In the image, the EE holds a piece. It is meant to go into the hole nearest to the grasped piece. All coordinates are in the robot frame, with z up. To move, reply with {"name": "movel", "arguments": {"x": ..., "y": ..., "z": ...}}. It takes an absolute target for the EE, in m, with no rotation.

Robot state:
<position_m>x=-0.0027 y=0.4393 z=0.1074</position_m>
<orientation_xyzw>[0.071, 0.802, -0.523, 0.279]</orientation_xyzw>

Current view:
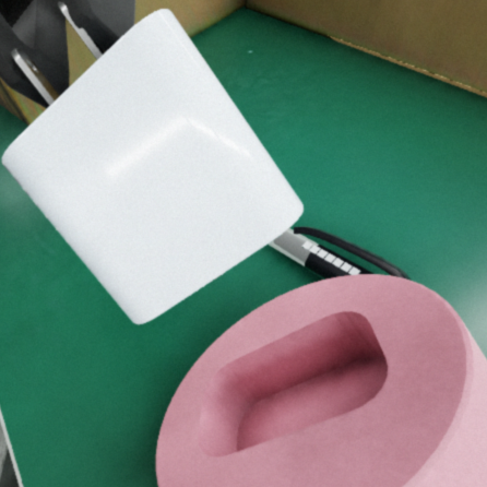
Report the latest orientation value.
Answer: [0.071, 0.802, -0.523, 0.279]

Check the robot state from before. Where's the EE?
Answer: x=-0.0027 y=0.4393 z=0.1074

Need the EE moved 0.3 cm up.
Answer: {"name": "movel", "arguments": {"x": -0.0027, "y": 0.4393, "z": 0.1104}}
